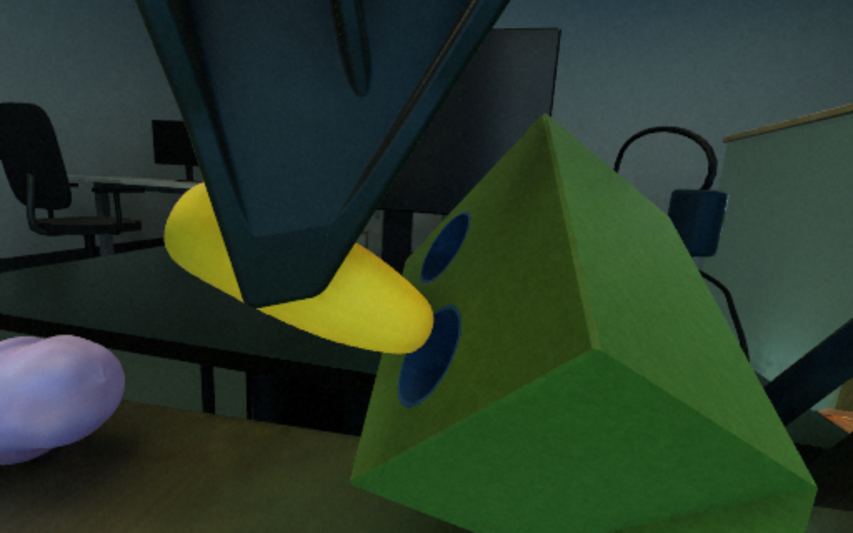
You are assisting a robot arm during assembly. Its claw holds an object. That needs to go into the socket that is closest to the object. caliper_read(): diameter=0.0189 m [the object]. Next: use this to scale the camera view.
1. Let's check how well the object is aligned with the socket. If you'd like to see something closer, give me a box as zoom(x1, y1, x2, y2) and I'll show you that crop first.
zoom(40, 53, 520, 533)
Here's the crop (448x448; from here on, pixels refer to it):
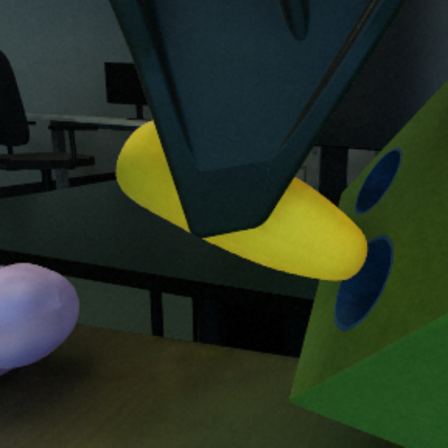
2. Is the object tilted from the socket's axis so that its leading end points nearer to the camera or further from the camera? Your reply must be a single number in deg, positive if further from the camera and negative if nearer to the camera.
-7
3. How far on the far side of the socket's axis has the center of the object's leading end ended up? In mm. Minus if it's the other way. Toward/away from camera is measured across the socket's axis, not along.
0.8
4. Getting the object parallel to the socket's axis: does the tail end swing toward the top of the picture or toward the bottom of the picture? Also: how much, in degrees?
Up, 2°
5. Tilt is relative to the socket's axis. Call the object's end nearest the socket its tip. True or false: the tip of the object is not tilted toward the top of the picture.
False
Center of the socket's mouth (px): (362, 280)
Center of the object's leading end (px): (362, 262)
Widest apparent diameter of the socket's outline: 96 px
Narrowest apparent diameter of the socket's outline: 38 px
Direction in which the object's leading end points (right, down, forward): [0.87, 0.46, 0.20]
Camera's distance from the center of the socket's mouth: 8.2 cm
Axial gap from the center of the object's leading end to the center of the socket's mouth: 1.5 mm
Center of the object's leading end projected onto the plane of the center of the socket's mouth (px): (368, 265)
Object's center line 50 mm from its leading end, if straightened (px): (127, 132)
